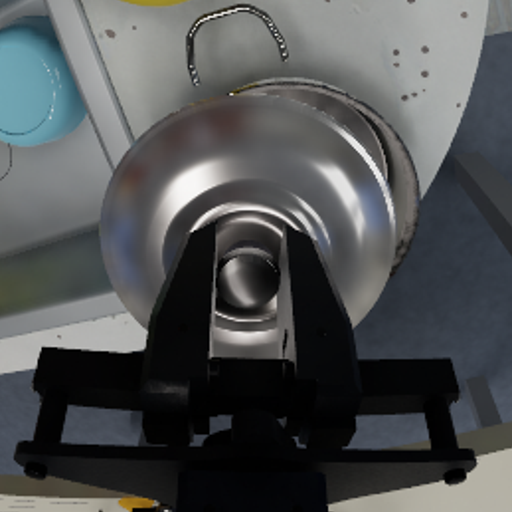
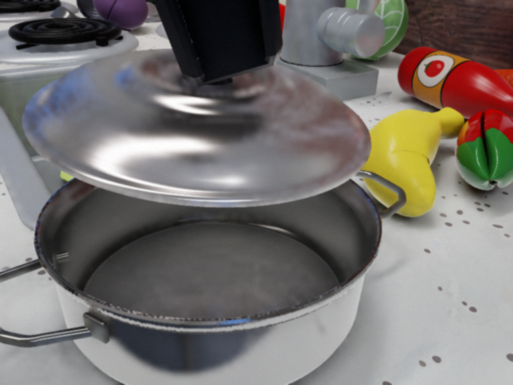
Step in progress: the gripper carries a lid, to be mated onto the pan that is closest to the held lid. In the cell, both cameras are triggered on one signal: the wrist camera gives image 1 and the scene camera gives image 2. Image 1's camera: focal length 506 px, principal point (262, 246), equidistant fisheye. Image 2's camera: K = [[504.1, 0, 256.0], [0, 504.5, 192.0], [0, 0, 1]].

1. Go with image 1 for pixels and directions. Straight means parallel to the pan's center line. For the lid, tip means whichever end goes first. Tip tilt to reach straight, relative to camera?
4.4° toward the camera.
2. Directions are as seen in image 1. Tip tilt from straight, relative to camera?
4.4° away from the camera.
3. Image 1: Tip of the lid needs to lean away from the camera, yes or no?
No
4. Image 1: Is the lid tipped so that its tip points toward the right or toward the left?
Its tip points toward the left.
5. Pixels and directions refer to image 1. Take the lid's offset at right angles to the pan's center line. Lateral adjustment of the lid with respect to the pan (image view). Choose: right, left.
Right
